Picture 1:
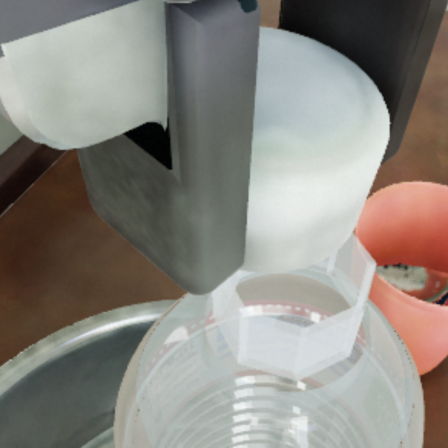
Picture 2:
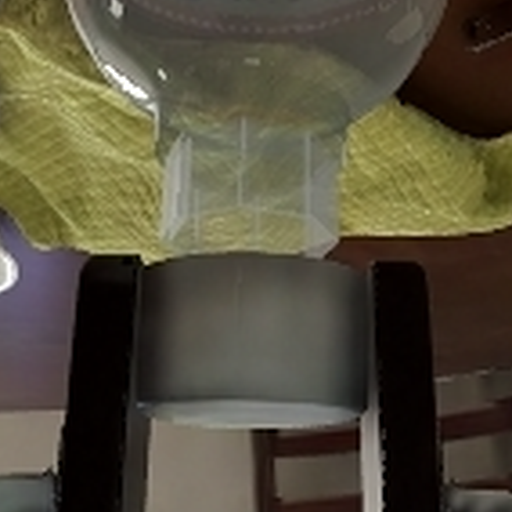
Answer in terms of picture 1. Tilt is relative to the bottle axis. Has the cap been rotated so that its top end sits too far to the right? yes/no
yes
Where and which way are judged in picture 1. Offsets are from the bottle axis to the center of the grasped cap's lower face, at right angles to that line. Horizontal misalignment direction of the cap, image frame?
left
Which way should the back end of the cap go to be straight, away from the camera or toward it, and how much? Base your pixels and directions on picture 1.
Away from the camera, 4 degrees.
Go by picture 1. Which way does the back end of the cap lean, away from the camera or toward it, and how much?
Toward the camera, 4 degrees.
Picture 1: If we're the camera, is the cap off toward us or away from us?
away from us
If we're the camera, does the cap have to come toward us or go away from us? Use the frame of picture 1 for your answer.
toward us
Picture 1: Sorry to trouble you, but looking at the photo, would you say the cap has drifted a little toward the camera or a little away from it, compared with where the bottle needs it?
away
